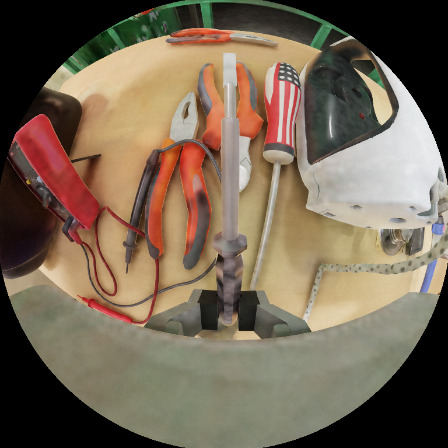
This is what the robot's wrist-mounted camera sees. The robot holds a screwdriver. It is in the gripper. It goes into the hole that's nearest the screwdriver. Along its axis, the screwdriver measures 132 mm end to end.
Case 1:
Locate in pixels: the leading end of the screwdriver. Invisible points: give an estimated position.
(228, 320)
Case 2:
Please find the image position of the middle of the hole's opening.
(216, 321)
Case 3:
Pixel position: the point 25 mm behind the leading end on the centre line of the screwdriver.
(228, 304)
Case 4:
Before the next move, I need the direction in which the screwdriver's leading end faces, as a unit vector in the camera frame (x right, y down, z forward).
[0.01, 0.84, 0.54]
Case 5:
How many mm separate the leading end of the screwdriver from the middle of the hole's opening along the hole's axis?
4.6 mm
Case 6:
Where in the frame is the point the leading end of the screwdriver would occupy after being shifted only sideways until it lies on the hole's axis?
(215, 319)
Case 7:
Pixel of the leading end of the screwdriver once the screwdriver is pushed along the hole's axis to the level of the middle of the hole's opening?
(228, 322)
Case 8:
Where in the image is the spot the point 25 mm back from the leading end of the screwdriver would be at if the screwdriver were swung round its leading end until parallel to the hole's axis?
(228, 302)
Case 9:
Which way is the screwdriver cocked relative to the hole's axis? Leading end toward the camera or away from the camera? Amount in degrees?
4 degrees away
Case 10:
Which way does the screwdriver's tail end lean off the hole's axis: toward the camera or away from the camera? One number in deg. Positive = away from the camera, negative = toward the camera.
-4
